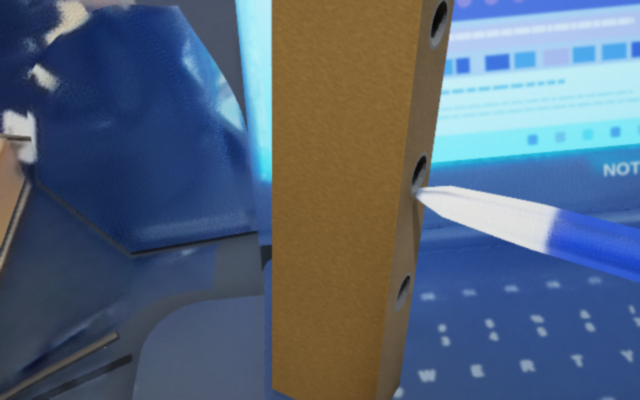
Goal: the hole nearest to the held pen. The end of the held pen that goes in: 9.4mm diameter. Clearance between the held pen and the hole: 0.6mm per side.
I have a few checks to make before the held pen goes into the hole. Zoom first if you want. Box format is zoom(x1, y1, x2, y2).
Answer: zoom(340, 100, 510, 270)
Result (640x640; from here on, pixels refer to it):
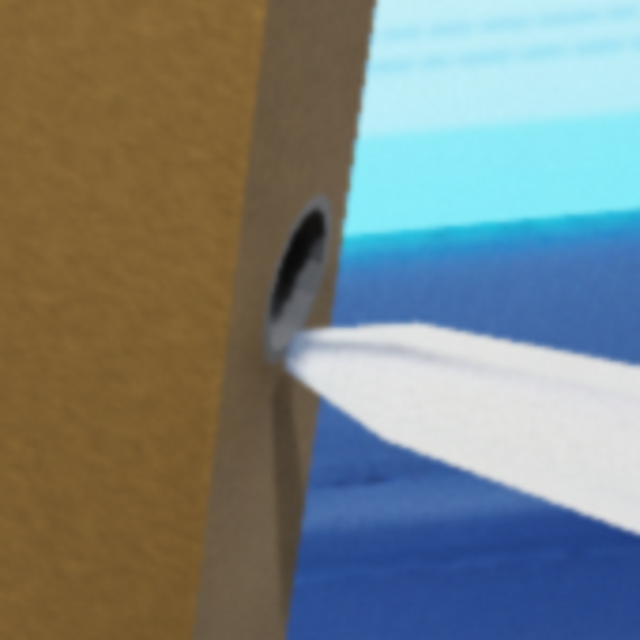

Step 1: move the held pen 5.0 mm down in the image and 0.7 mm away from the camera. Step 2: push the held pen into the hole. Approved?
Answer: Not yet. That move goes the wrong way. Swing the held pen's rear end 2° away from the camera, pivoting on its leading end. Move the held pen 5.0 mm up in the image and 0.7 mm away from the camera. Then guide it straight in.

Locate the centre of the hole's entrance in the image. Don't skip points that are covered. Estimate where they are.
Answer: [297, 279]

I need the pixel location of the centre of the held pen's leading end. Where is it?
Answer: [293, 351]

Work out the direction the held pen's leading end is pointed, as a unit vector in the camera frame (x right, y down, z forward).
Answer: [-0.87, -0.27, 0.42]

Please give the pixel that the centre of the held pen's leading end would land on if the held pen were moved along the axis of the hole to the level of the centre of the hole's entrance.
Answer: [275, 345]
